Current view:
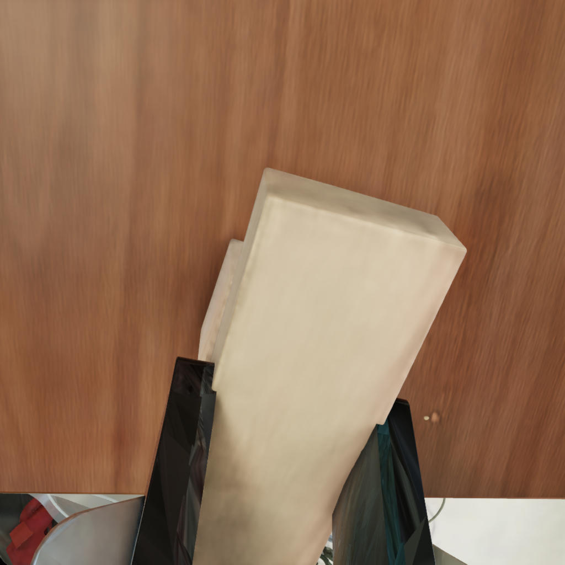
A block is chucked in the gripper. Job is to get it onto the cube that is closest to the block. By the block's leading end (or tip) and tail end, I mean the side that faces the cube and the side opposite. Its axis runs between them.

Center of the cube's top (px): [271, 353]
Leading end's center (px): [275, 405]
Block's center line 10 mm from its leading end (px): [277, 442]
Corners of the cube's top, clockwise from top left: [230, 278], [354, 314], [308, 419], [192, 391]
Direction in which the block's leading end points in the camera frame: [-0.05, -0.46, 0.89]
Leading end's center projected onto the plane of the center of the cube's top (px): [269, 355]
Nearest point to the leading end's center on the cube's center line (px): [278, 403]
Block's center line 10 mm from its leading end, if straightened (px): [279, 438]
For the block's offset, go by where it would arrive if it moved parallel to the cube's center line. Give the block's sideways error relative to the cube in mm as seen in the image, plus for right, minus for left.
-0.6 mm
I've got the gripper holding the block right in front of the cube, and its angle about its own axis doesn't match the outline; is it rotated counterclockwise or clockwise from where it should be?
It's rotated 4° counterclockwise from where it should be.
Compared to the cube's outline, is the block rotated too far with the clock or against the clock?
against
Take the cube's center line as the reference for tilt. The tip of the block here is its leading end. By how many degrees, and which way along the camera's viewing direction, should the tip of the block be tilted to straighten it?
4° away from the camera
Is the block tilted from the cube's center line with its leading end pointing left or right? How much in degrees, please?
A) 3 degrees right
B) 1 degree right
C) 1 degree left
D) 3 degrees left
A
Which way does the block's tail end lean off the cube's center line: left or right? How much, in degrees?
3 degrees left
